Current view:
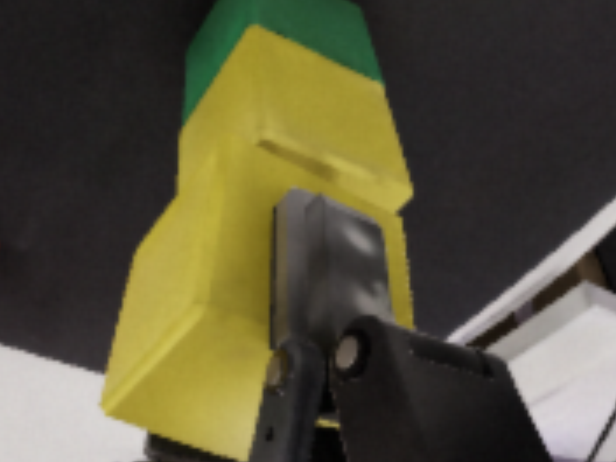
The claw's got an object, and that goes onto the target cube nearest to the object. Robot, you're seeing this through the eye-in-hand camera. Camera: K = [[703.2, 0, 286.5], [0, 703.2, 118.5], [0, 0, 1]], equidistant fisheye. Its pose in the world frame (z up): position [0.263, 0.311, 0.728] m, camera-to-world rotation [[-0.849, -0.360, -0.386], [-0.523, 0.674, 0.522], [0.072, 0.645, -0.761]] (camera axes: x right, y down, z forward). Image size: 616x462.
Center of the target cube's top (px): [292, 223]
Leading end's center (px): [264, 234]
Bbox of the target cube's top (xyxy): [173, 133, 416, 293]
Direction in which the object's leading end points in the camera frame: [0.03, -0.60, 0.80]
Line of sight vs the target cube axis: 49 degrees
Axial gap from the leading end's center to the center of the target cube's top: 12.3 mm
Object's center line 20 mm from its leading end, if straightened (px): [269, 300]
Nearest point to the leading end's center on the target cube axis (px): [296, 259]
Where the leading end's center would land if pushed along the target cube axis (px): [262, 198]
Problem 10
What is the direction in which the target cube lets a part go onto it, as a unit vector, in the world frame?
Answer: [0.00, 0.00, -1.00]
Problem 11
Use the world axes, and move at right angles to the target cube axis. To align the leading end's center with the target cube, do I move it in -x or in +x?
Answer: -x
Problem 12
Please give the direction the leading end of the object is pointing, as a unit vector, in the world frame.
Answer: [-0.12, -0.01, -0.99]
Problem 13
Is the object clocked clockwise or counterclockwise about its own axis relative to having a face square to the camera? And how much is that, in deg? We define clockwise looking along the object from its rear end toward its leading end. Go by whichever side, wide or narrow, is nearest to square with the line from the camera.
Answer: 28 degrees clockwise
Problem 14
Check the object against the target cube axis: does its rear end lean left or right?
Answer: Left
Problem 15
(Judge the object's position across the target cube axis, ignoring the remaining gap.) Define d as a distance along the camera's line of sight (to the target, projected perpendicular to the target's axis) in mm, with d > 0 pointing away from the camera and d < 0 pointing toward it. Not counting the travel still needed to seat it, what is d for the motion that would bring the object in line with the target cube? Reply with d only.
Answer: 11.0
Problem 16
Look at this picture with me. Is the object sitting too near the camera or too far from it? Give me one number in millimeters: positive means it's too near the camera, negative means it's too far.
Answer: +11.0 mm
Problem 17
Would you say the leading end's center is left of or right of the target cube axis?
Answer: Left
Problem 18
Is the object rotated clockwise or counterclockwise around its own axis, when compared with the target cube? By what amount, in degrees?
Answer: 1 degree clockwise
